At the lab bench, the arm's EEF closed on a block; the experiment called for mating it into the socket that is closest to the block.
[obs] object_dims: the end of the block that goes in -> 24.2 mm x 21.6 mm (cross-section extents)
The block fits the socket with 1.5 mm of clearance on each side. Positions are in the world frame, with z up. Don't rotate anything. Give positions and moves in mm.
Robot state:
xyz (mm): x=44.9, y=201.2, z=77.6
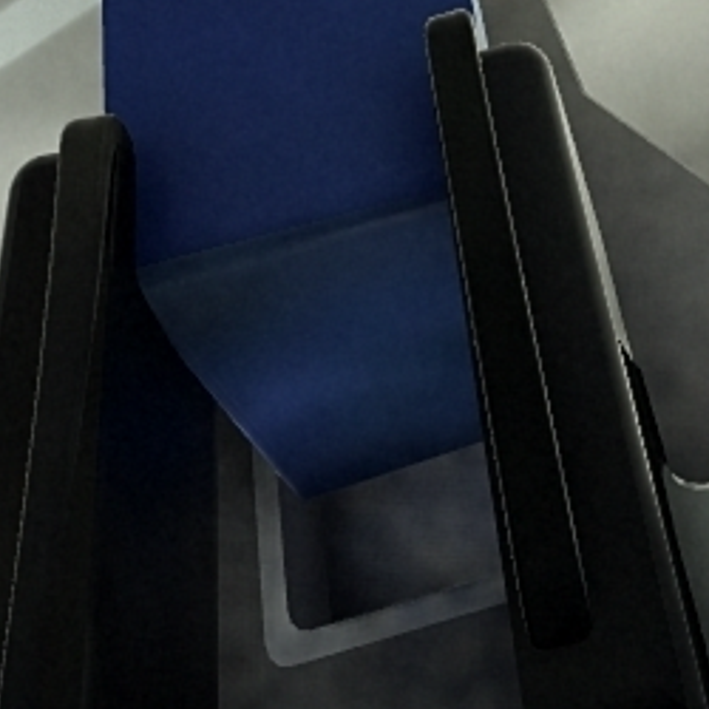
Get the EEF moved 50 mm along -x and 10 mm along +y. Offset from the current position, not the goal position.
x=-50.0, y=10.0, z=0.0
